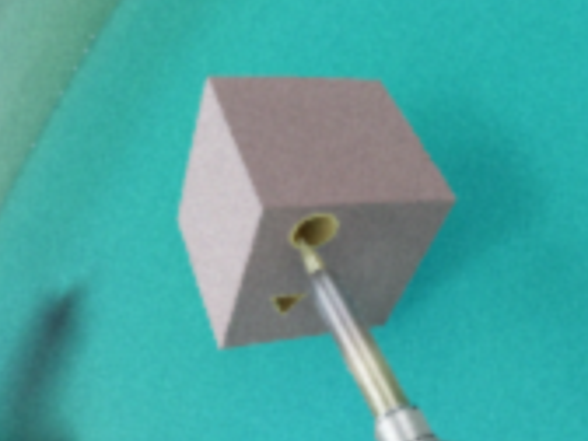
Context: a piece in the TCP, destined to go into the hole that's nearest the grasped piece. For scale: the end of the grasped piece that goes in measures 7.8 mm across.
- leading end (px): [299, 238]
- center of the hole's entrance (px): [314, 231]
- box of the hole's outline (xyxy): [293, 216, 334, 246]
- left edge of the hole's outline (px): [294, 240]
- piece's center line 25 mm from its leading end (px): [338, 309]
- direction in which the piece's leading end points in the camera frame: [-0.39, -0.75, 0.54]
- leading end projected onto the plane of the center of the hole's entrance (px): [298, 235]
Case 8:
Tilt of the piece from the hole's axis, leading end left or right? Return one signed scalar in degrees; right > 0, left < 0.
-3
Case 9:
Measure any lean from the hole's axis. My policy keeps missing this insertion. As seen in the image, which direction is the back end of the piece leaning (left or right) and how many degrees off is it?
Right, 3 degrees
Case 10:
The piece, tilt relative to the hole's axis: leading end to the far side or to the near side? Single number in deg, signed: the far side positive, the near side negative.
7
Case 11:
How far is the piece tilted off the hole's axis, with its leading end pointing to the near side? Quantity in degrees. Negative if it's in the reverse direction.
-7
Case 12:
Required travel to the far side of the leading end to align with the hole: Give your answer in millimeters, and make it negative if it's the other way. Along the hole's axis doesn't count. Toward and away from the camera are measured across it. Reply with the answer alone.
1
